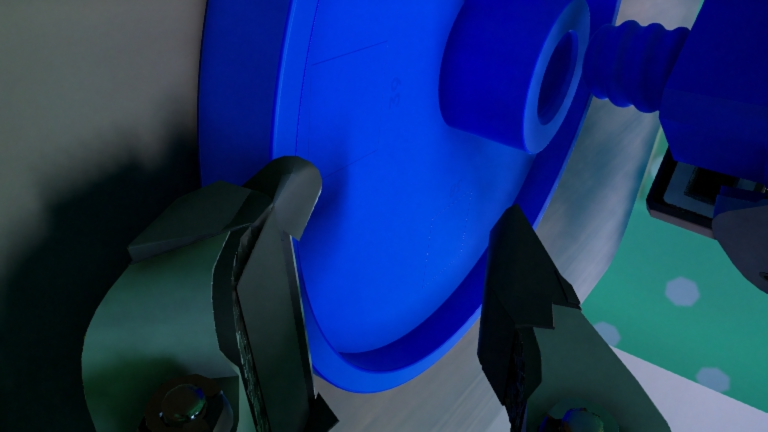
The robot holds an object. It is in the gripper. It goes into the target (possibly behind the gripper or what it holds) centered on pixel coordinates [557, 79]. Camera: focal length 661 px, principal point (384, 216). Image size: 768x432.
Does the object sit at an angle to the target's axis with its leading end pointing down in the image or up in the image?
down

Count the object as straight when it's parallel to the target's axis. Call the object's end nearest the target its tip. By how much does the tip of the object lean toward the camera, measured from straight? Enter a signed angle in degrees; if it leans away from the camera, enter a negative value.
-9°

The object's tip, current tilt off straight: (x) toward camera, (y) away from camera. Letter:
y

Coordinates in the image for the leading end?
(595, 57)

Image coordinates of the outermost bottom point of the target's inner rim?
(543, 124)

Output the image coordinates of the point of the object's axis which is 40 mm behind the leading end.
(756, 87)

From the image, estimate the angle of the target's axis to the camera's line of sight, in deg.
73°

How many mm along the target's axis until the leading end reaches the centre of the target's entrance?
8 mm

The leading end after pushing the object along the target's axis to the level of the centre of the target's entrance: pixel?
(567, 50)

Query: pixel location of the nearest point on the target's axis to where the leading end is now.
(584, 86)
